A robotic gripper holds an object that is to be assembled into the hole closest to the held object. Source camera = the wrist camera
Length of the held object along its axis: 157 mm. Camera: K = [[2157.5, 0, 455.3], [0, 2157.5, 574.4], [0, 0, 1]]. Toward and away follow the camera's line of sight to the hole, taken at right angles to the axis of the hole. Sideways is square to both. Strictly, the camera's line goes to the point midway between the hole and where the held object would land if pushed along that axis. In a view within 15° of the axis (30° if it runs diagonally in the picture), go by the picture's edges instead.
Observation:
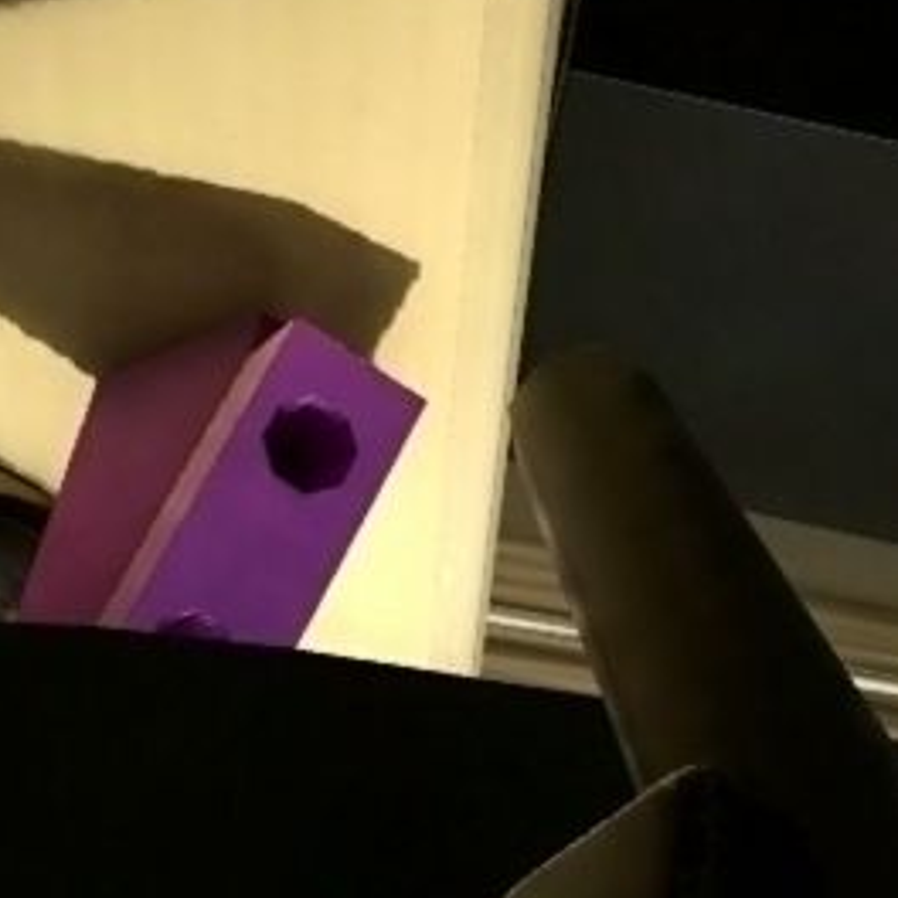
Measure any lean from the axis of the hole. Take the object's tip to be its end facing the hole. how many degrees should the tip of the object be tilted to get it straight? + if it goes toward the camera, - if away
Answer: +28°
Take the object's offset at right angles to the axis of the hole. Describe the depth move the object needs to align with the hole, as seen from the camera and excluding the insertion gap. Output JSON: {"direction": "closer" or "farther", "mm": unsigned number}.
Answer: {"direction": "farther", "mm": 4.5}
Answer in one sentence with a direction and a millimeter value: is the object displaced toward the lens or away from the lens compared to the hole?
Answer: It is displaced 4.5 mm toward the lens.
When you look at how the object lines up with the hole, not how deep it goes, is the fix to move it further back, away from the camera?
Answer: Yes
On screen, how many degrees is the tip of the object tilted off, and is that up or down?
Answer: 19°, up
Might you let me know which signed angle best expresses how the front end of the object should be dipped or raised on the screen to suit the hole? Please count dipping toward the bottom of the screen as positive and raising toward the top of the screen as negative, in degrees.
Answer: +19°
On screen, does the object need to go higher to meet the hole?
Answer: No
